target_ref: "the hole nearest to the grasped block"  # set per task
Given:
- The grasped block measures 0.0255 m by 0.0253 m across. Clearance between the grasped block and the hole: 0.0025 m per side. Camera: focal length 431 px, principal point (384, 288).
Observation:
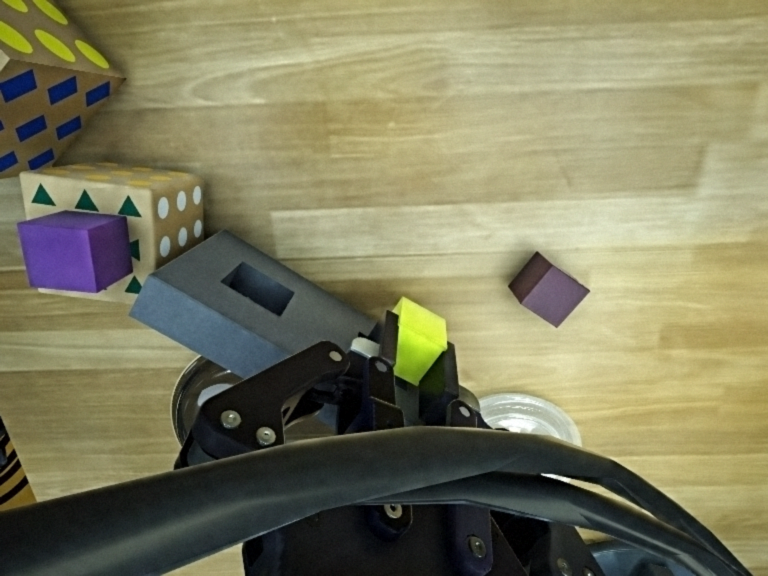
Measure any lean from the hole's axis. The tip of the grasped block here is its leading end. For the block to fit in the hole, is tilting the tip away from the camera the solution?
No
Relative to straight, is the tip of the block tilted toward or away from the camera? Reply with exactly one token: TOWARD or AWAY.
AWAY
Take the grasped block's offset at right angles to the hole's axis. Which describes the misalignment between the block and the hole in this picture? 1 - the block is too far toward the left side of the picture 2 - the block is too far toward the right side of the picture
2
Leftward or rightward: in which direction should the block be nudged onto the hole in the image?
Leftward
